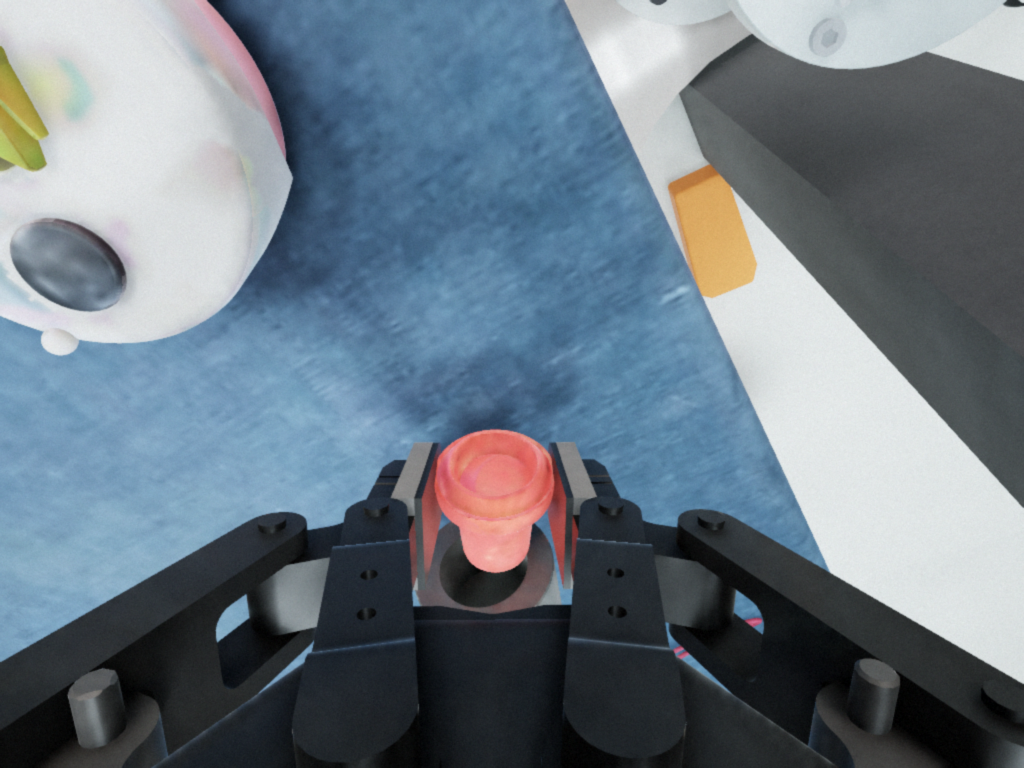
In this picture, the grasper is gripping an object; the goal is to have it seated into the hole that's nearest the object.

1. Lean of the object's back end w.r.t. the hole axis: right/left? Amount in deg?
Right, 8.4°
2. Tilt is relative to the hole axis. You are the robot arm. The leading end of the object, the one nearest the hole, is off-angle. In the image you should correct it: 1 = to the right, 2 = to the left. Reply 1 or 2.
1
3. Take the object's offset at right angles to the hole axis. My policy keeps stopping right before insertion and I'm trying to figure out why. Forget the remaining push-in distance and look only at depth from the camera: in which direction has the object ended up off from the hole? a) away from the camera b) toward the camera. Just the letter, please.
a
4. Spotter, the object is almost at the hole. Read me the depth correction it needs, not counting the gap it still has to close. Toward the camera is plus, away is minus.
+2.5 mm
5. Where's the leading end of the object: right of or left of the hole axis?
Right
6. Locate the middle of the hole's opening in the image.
[483, 565]
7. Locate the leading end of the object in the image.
[496, 546]
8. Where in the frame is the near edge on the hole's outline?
[494, 604]
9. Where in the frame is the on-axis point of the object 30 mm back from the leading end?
[494, 477]
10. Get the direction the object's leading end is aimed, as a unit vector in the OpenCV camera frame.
[0.00, 0.78, 0.63]
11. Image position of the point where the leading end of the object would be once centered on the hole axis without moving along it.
[481, 559]
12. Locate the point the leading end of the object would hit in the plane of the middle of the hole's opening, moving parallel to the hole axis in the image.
[498, 553]
